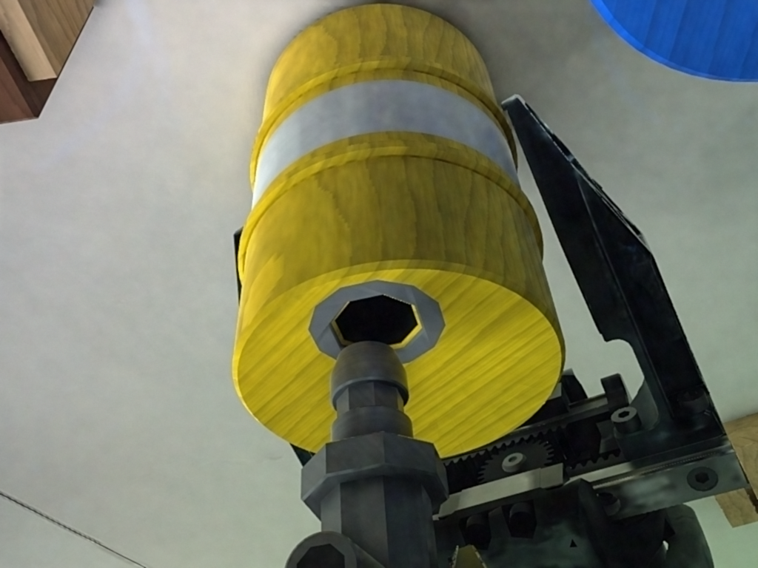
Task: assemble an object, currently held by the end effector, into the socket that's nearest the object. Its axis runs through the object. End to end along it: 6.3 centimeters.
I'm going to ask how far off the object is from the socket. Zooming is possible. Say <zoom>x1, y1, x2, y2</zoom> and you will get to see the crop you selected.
<zoom>210, 168, 610, 568</zoom>
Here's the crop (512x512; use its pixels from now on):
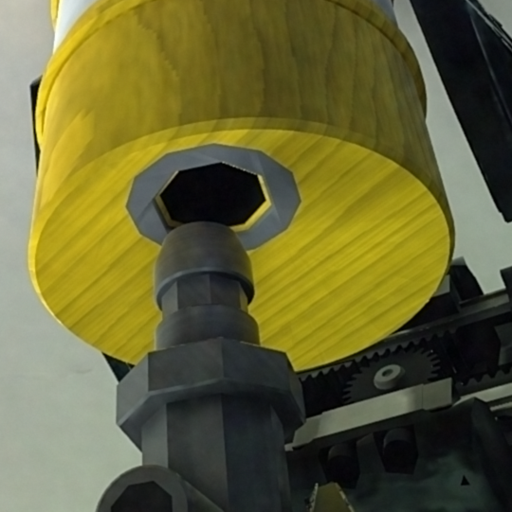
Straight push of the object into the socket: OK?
Not yet. Tilt the object's rear end 2.1° nearer to the camera, pivoting on its leading end. Shift the object 1.8 mm to the right. Then push it straight in.
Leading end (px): [201, 243]
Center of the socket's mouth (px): [213, 203]
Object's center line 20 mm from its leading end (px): [210, 391]
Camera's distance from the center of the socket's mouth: 11.8 cm
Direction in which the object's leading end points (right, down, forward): [-0.06, -0.75, 0.66]
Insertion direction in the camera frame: [-0.05, -0.72, 0.69]
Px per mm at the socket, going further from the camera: 5.0
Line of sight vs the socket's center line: 49.8°
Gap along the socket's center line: 6.3 mm
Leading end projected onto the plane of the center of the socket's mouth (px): [199, 204]
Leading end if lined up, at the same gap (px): [215, 242]
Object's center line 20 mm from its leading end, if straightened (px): [208, 388]
